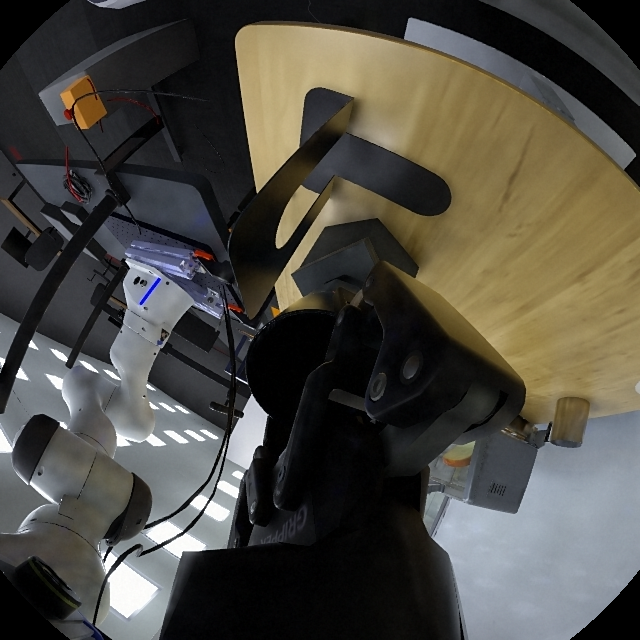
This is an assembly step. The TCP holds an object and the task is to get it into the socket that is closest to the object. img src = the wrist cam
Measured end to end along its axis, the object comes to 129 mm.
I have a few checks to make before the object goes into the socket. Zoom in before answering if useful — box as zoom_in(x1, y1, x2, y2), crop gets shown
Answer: zoom_in(250, 240, 430, 420)
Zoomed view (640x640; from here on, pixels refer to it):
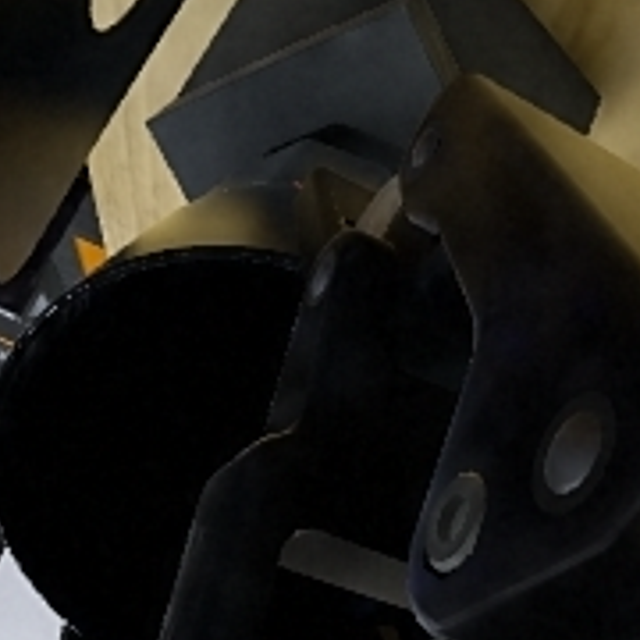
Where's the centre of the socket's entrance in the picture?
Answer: [345, 224]
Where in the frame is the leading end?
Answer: [314, 242]
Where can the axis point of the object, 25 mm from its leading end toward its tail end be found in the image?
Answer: [304, 273]
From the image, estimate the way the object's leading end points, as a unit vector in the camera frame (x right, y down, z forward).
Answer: [0.15, -0.33, 0.93]
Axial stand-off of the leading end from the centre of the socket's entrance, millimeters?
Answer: 16.2 mm
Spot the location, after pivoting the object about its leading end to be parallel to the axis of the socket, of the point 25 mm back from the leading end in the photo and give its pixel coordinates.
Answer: [286, 285]
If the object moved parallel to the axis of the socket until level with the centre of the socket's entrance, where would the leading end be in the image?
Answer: [329, 218]
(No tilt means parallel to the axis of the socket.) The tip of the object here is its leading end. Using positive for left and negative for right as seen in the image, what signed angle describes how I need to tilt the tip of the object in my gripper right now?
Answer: -10°
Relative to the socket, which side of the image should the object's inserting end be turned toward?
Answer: Right
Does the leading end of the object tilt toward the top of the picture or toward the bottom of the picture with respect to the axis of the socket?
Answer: Down
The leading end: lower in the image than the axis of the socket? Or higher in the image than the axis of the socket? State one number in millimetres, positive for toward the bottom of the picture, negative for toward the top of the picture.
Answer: -1.2
